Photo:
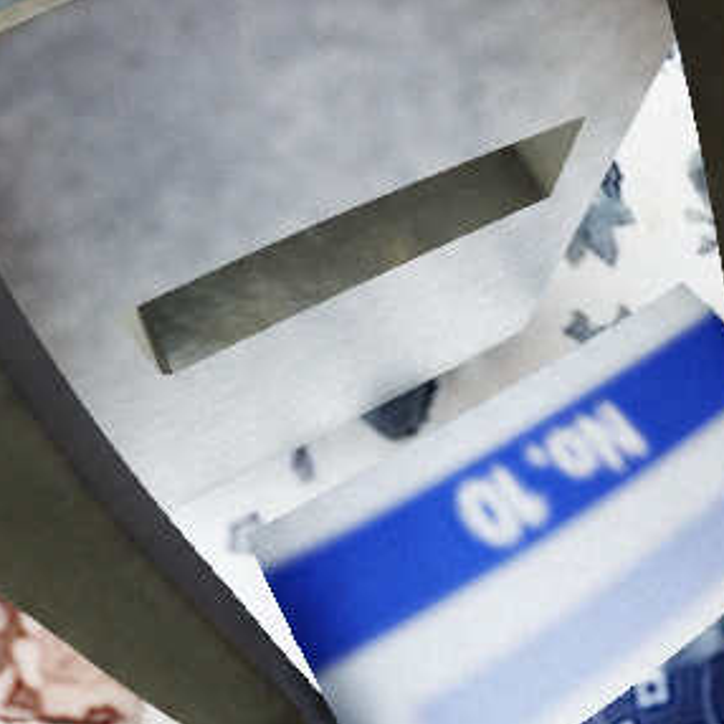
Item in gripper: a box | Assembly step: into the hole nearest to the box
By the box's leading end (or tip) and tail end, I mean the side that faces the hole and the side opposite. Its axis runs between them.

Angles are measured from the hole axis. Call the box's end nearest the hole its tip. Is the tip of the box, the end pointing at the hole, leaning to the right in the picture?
No

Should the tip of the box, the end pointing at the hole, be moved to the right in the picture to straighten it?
Yes

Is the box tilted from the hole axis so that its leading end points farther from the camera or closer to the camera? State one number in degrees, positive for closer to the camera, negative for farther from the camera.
-10.4

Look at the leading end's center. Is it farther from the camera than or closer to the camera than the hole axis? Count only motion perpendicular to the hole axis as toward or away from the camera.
closer
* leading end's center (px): (483, 425)
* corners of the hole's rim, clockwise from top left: (114, 317), (587, 111), (551, 196), (165, 378)
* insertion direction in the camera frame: [-0.52, -0.80, 0.29]
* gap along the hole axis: 24 mm
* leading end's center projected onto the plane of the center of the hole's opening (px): (367, 233)
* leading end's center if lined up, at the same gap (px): (481, 430)
